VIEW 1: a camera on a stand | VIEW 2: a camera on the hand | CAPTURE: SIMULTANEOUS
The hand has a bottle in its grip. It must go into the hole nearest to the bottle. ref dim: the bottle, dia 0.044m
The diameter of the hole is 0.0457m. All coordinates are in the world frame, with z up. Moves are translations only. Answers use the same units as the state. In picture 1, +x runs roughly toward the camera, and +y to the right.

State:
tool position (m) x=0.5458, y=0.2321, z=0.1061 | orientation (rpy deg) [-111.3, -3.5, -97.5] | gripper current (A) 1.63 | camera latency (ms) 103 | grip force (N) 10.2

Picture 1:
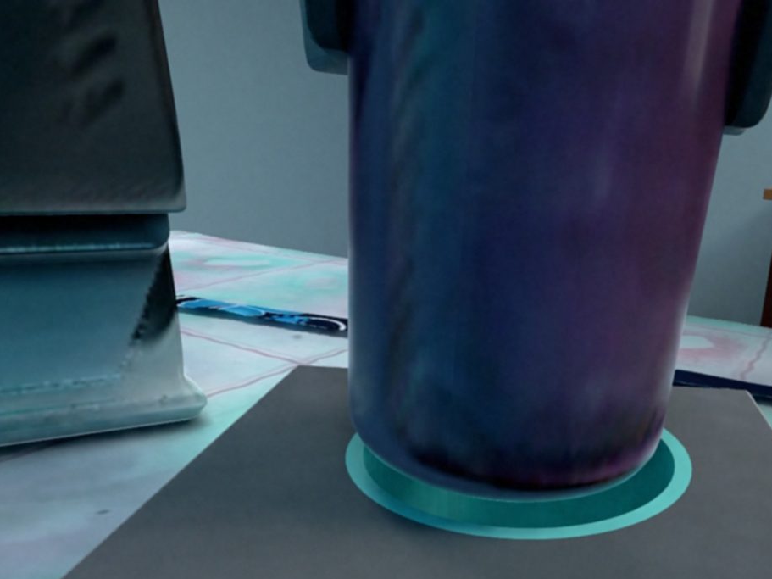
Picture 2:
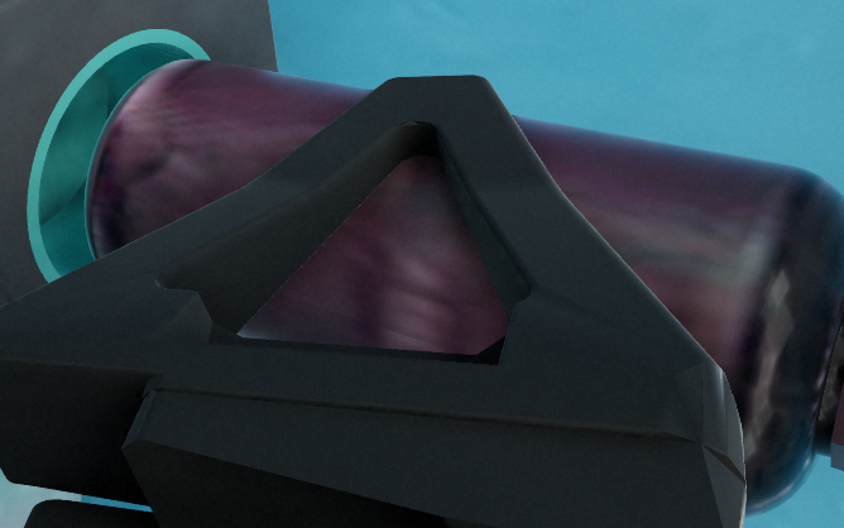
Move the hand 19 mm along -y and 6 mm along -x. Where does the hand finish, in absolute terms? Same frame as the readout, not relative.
x=0.5398, y=0.2131, z=0.1061
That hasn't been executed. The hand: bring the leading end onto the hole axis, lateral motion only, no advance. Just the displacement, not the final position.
x=-0.0017, y=0.0026, z=0.0000
